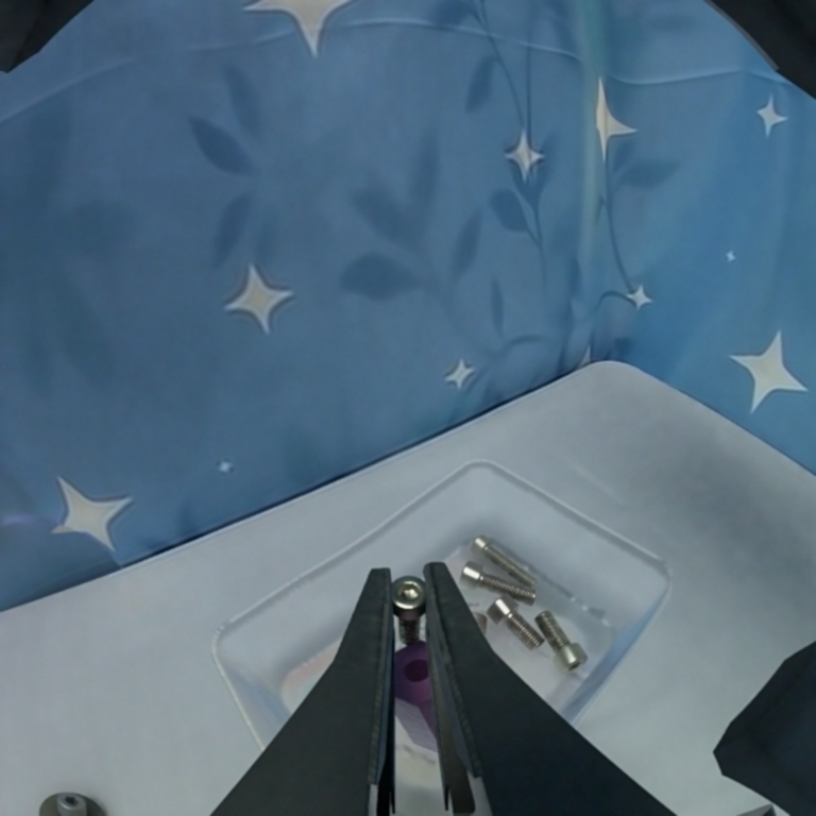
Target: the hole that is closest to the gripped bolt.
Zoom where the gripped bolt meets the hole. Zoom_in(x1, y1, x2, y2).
zoom_in(300, 560, 470, 730)
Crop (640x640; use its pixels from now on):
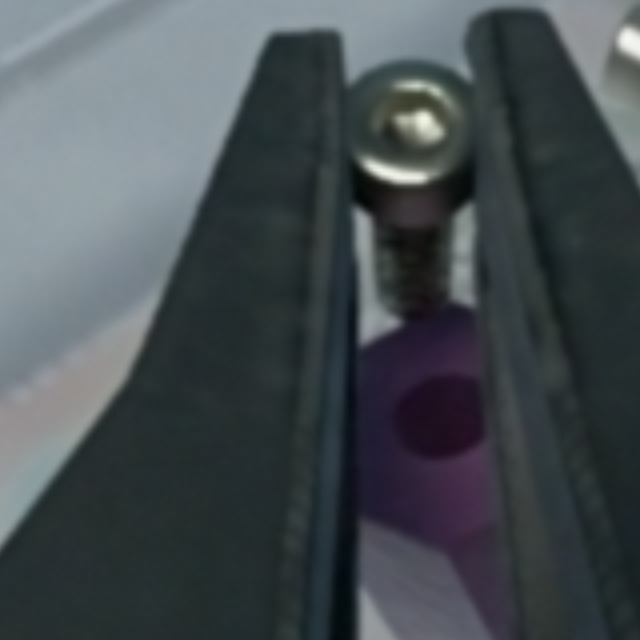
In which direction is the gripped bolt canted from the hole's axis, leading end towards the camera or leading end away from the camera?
Away
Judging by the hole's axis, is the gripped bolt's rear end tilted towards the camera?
Yes
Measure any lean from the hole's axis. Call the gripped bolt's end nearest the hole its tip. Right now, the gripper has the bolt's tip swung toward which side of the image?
Left
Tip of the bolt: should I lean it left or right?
Right.
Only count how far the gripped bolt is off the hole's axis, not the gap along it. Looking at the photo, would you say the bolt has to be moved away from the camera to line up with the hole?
No
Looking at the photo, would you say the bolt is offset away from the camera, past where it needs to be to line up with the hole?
Yes
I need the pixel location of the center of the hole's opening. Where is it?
(444, 415)
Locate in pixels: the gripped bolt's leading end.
(413, 291)
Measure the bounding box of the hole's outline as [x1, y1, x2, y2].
[391, 373, 498, 460]
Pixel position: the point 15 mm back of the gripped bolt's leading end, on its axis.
(412, 204)
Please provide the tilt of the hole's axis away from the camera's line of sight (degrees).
36
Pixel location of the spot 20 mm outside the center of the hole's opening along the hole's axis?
(376, 261)
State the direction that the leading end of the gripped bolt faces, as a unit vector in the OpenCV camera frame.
[0.01, 0.84, 0.55]
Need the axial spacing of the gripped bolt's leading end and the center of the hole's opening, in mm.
5
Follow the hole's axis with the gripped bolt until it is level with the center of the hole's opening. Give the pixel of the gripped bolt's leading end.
(430, 330)
